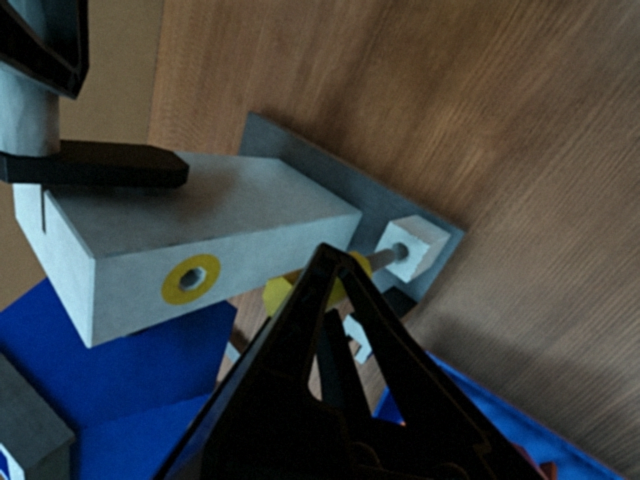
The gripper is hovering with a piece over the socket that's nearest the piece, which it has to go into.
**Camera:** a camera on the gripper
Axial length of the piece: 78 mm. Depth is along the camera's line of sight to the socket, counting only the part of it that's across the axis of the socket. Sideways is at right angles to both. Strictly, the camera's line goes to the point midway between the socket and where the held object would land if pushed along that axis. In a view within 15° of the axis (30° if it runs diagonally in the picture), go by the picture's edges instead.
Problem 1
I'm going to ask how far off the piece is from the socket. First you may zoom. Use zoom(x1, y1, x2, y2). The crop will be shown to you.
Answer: zoom(340, 210, 440, 310)
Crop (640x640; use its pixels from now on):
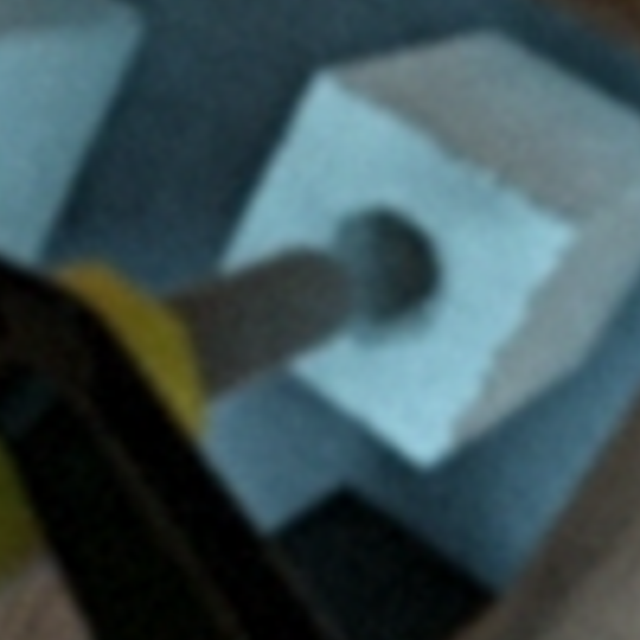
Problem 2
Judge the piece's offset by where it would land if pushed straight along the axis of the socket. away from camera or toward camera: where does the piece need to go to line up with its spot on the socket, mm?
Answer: away from camera, 1.7 mm
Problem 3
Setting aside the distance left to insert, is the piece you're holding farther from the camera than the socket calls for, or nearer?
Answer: Nearer
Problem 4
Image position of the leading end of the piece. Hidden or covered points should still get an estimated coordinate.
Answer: (333, 284)
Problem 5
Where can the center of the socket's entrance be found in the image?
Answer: (373, 269)
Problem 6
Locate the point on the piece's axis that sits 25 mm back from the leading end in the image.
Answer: (176, 354)
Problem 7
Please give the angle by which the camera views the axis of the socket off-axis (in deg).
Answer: 26°
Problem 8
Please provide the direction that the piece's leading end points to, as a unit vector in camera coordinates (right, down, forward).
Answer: [0.61, -0.15, 0.78]
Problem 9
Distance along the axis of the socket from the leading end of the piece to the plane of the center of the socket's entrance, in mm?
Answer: 11.1 mm
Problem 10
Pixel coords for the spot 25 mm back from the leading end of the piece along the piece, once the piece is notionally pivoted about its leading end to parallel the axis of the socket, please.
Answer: (178, 353)
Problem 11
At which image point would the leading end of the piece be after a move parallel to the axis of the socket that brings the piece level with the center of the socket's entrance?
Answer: (389, 258)
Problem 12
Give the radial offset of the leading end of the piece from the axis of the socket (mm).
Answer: 1.7 mm
